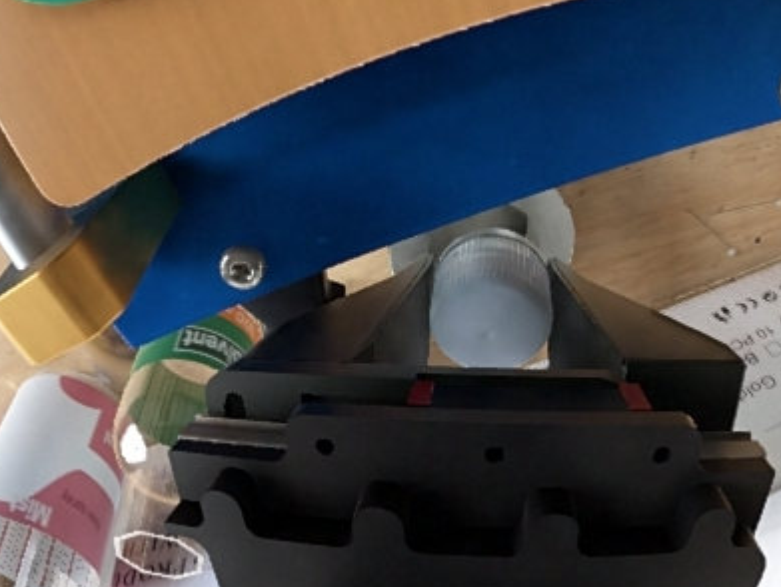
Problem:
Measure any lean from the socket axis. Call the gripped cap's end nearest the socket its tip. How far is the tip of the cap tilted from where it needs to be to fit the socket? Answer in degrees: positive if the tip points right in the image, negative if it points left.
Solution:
+12°

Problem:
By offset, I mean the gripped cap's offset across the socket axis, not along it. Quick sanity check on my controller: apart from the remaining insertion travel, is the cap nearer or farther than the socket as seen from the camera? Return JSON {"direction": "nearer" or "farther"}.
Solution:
{"direction": "farther"}

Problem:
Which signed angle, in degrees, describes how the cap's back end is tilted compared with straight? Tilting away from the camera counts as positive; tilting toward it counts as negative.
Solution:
-5°

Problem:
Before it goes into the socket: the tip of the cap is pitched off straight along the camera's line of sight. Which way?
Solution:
Away from the lens
